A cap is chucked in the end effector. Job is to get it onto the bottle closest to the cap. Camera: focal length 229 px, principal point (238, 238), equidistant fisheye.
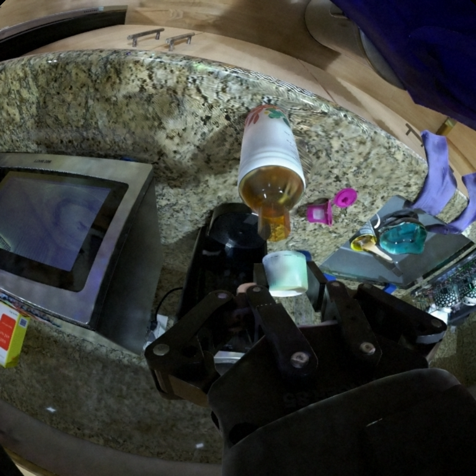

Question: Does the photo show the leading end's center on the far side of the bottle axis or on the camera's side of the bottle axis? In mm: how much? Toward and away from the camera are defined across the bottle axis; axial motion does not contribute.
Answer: Camera's side, 3.2 mm
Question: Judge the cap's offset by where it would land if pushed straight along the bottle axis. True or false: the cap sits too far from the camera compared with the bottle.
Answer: False
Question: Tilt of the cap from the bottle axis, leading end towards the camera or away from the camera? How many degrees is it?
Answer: Towards, 8°
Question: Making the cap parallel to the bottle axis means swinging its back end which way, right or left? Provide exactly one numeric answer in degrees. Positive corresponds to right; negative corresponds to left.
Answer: 0
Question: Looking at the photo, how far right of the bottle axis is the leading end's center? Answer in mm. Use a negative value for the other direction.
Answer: 6.6
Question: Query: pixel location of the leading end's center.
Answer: (283, 259)
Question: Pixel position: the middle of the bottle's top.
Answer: (274, 232)
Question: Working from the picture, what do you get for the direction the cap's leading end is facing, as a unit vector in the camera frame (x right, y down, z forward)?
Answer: [0.04, -0.88, 0.47]
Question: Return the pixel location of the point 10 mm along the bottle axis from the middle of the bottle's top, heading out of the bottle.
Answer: (274, 242)
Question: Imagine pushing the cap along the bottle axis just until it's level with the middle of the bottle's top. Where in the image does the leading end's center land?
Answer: (282, 229)
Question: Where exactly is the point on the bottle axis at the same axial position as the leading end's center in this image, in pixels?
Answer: (275, 261)
